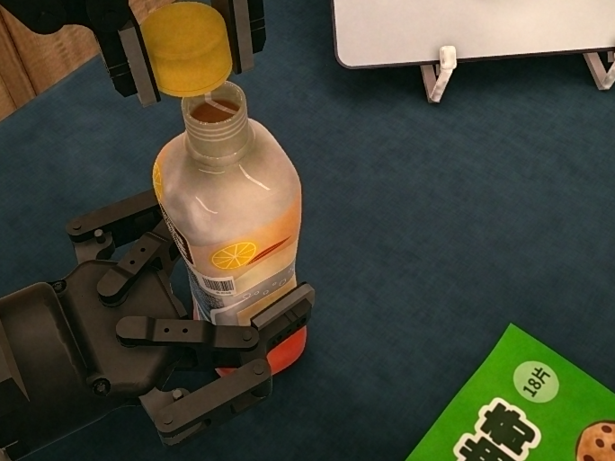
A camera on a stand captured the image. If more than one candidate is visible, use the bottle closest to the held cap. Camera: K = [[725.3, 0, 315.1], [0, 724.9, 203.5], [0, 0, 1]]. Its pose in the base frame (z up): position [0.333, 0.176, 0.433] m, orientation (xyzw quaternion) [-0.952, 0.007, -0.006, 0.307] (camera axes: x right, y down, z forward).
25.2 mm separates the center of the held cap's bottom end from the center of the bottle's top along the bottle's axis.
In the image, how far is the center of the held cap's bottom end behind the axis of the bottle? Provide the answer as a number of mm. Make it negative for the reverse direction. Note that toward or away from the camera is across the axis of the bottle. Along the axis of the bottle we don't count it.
-5.8

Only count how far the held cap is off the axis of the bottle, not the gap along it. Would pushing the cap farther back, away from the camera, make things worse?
No

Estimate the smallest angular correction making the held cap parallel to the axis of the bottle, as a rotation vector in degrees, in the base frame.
[1, 2, 0]

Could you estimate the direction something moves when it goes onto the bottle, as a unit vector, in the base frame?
[0.00, 0.00, -1.00]

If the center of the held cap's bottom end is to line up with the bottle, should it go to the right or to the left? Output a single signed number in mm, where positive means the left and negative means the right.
-6.5

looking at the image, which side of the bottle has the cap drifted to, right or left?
left

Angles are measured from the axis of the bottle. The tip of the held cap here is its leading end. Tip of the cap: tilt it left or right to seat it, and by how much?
Left by 2°

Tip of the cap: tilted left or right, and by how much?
Right by 2°

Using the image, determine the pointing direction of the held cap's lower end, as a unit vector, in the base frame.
[0.03, -0.01, -1.00]

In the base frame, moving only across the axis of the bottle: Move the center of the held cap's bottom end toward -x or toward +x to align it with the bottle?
+x

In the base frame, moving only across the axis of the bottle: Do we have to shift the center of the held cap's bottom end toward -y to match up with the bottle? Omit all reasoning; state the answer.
No

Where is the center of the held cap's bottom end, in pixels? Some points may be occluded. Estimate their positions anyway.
(190,67)

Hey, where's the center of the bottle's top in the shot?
(213,101)

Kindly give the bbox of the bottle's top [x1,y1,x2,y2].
[181, 78, 245, 125]

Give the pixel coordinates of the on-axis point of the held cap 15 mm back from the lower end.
(183,35)

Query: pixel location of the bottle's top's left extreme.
(181,106)

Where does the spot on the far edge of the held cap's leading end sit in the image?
(186,40)

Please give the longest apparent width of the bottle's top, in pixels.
65 px

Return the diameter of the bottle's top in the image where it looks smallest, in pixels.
46 px

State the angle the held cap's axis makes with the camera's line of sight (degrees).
48°

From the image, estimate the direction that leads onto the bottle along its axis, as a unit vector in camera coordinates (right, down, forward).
[-0.01, 0.58, 0.81]

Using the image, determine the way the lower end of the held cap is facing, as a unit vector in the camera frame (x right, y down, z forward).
[0.03, 0.60, 0.80]

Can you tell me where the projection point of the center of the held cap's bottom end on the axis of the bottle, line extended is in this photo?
(206,54)

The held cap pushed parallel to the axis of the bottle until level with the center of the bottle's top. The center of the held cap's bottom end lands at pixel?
(199,114)

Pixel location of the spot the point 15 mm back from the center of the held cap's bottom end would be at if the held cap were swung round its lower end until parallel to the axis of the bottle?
(184,36)

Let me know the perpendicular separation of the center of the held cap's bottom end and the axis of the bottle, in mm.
8.7 mm
